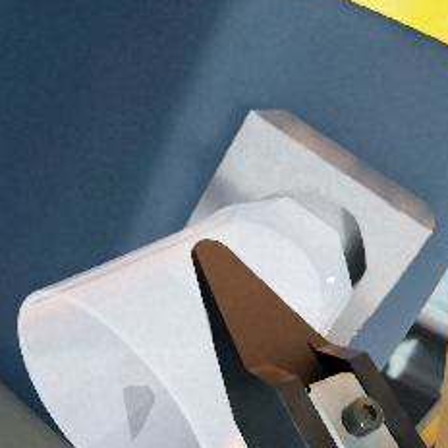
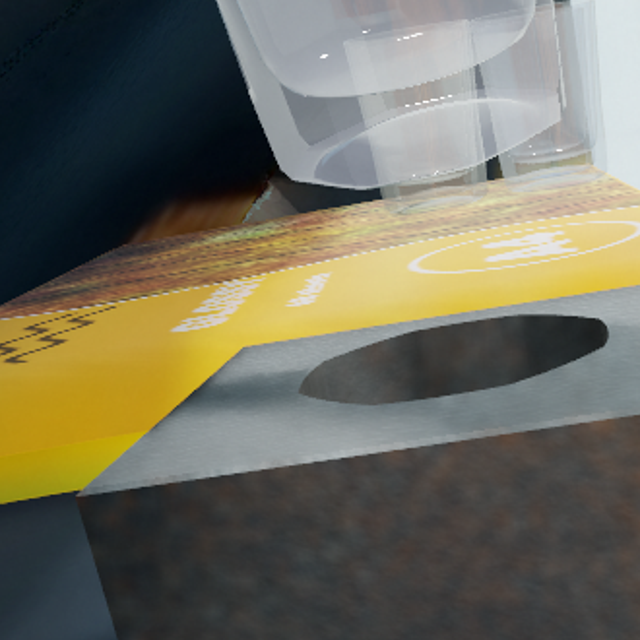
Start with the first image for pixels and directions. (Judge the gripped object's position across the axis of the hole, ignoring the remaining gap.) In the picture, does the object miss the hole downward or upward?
It misses upward in the picture.

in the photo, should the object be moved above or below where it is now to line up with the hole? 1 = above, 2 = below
2

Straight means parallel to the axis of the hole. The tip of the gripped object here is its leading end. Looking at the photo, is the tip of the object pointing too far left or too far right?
It's pointing too far right.

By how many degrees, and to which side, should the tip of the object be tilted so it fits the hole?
9° to the left

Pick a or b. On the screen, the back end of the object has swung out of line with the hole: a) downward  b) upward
a

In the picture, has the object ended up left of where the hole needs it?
No
